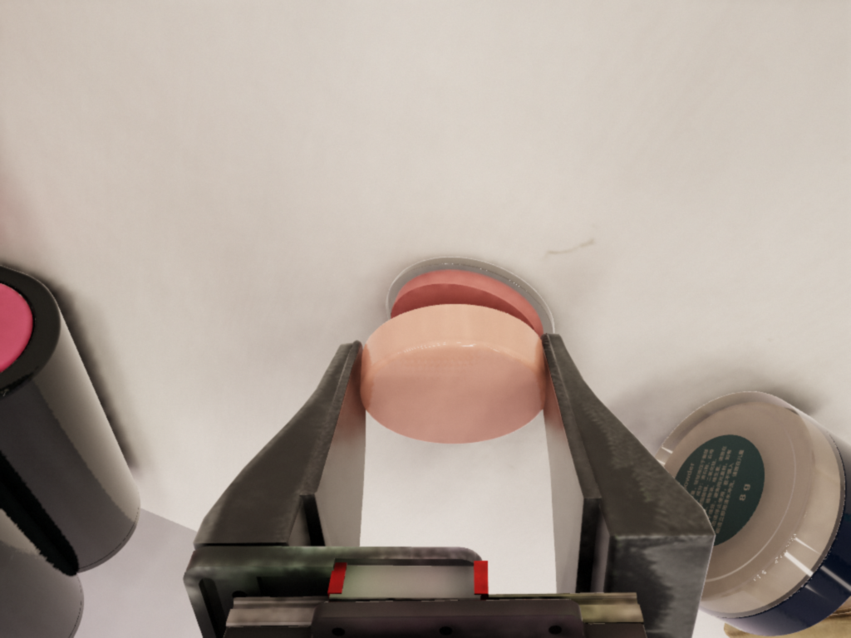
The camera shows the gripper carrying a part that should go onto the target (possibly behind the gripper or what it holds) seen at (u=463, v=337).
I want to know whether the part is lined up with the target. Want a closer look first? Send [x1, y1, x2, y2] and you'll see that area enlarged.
[330, 110, 670, 450]
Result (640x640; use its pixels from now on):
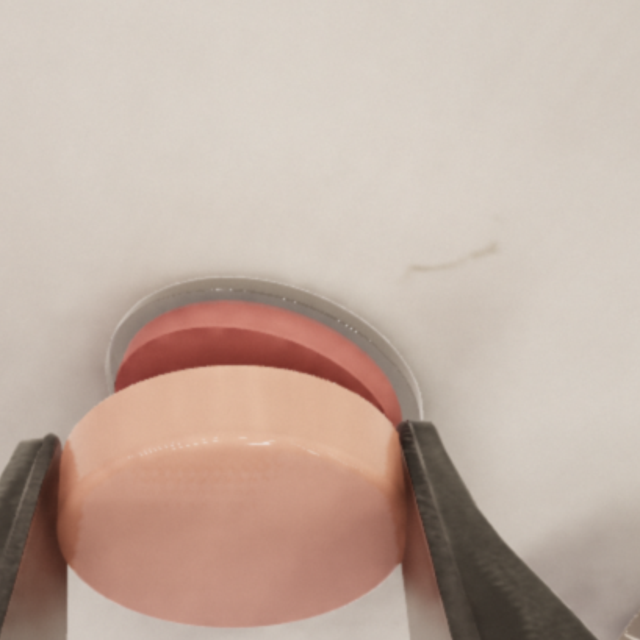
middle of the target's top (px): [251, 428]
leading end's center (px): [232, 474]
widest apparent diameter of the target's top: 293 px
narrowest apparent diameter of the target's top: 175 px
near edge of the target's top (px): [281, 337]
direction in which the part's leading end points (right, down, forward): [0.01, -0.78, 0.63]
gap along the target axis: 10 mm
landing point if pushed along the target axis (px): [247, 429]
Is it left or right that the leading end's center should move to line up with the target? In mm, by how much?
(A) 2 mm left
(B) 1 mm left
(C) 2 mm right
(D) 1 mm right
D
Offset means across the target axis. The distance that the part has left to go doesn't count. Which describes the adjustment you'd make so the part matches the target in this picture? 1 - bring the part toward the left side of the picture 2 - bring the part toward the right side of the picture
2
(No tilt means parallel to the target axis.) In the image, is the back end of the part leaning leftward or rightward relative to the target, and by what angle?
Rightward, 15.3°
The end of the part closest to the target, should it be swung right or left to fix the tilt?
It should be swung right.
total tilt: 15.4°
